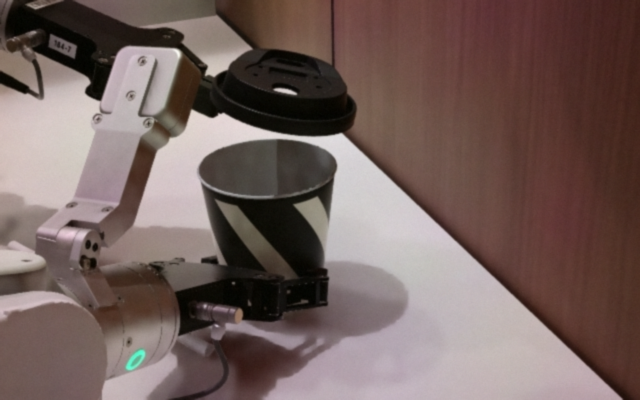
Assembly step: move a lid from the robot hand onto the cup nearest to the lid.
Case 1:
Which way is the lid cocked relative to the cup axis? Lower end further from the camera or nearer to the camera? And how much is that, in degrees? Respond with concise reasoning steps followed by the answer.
If it were straight, the lid would be seen about 68° from end-on
It's seen about 70° from end-on
Its top leans 70 - 68 = 2° further from the camera, so its lower end points nearer to the camera
Final answer: 2° nearer
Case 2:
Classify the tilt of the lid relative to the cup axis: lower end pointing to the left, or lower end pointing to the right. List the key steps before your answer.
Lower end at (282, 106)
20 mm back along its center line: (288, 76)
If it were straight, that would be at (281, 76)
The difference has a component of 7.2 px to the right
At about 1.66 px/mm, that's 7.2 / 1.66 = 4.3 mm
Its top leans asin(4.3 / 20) = 12° that way, so its lower end points to the left
Final answer: Left
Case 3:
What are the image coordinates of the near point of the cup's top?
(268, 197)
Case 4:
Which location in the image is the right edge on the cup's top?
(337, 163)
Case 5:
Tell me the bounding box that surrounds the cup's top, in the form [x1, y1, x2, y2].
[196, 138, 337, 197]
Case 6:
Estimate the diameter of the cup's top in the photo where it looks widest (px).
141
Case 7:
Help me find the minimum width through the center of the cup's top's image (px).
58
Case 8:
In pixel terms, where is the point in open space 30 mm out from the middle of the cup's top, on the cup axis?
(265, 121)
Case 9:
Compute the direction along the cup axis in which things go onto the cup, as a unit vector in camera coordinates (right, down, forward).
[0.02, 0.90, 0.44]
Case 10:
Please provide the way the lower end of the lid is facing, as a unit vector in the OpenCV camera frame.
[-0.19, 0.89, 0.41]
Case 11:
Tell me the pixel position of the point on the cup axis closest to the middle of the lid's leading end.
(264, 107)
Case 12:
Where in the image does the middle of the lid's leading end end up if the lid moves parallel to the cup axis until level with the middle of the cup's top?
(285, 165)
